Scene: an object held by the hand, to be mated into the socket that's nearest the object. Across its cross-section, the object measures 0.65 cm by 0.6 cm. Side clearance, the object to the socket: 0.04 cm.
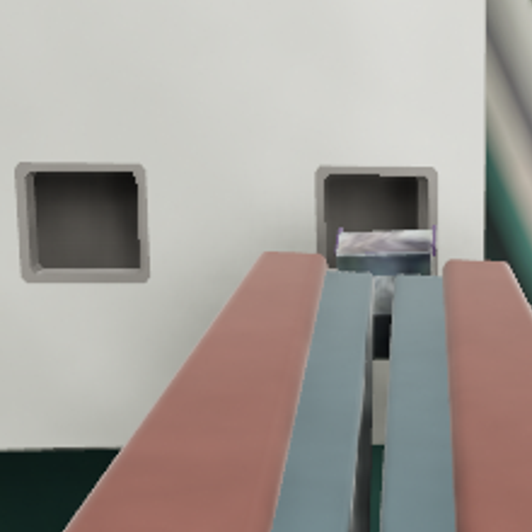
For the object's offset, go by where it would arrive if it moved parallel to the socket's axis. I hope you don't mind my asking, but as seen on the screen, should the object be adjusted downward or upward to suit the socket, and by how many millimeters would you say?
Upward, 2 mm

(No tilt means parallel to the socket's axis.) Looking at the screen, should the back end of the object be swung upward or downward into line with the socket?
upward

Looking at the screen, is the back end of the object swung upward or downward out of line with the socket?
downward

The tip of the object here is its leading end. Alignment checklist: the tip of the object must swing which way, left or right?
left

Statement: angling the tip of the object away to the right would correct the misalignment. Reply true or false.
false

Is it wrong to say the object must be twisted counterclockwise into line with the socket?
Yes

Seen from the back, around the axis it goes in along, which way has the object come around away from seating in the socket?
Counterclockwise

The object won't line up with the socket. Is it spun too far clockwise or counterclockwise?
It's spun 4° too far counterclockwise.

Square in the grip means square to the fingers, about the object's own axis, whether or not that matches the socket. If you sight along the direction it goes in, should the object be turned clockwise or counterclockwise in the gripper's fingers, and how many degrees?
Clockwise, 5 degrees

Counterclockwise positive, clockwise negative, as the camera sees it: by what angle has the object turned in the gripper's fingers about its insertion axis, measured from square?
5°
